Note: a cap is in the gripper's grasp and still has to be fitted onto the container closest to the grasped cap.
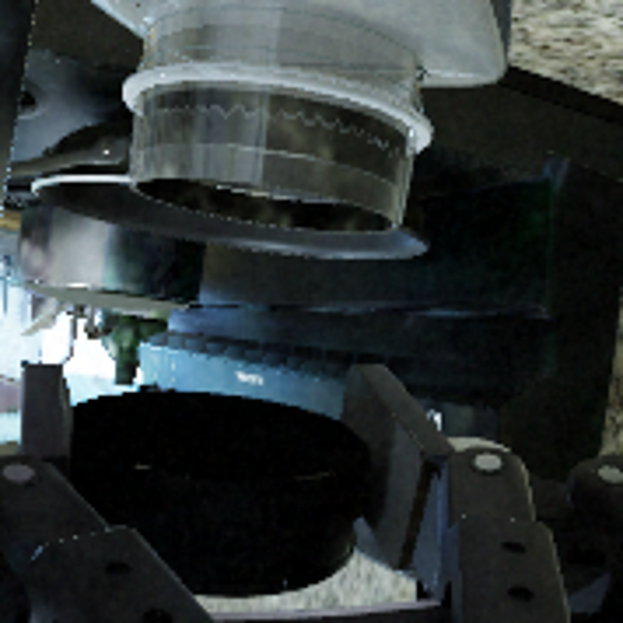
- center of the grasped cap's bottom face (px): (214, 429)
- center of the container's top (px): (263, 209)
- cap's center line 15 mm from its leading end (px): (204, 510)
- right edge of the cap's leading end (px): (370, 444)
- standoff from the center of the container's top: 39 mm
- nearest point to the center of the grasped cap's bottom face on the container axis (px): (229, 431)
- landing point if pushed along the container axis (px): (248, 207)
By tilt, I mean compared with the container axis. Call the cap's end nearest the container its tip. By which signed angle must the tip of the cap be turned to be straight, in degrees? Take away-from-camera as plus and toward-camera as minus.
+11°
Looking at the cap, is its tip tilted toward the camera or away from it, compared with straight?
toward
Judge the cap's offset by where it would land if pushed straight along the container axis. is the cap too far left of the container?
yes
